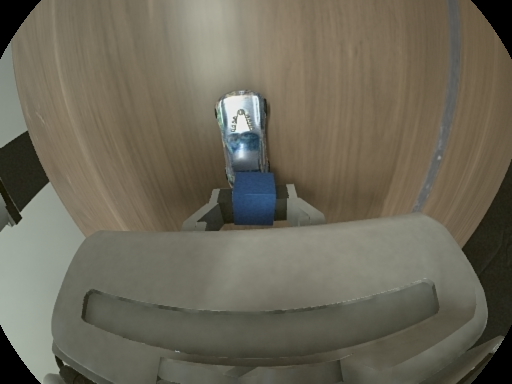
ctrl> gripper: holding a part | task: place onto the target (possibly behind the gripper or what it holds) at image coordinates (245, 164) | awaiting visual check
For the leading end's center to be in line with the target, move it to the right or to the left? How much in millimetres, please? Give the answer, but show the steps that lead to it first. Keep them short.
Leading end at (254,187), target at (245,164)
Gap along the axis ≈ 3.0 mm
Pushed straight on, it lands at (254,185)
Its miss has a component of 9.6 px to the right
Scale that way ≈ 1.46 px/mm
Offset = 9.6 / 1.46 = 6.6 mm
Answer: left, 6.6 mm
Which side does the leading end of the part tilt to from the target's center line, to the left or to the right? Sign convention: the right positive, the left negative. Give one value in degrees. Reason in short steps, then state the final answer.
Leading end at (254,187)
20 mm back along its center line: (253,206)
If it were straight, that would be at (254,206)
The difference has a component of 0.3 px to the left
At about 1.63 px/mm, that's 0.3 / 1.63 = 0.2 mm
Its tail end leans asin(0.2 / 20) = 1° that way, so its leading end points to the right
Answer: 1
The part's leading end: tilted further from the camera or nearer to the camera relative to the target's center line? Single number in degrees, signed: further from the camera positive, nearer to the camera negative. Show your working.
If it were straight, the part would be seen about 35° from end-on
It's seen about 35° from end-on
Its tail end leans 35 - 35 = 0°
Answer: 0
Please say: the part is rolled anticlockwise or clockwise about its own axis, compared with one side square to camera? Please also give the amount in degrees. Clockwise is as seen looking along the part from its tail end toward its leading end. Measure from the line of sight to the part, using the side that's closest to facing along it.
0°
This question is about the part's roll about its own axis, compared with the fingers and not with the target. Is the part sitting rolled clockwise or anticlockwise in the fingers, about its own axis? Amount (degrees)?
clockwise, 6°
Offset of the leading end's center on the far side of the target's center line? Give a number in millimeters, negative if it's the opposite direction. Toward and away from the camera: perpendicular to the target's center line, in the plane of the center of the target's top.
16.5
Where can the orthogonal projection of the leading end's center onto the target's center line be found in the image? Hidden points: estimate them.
(245,166)
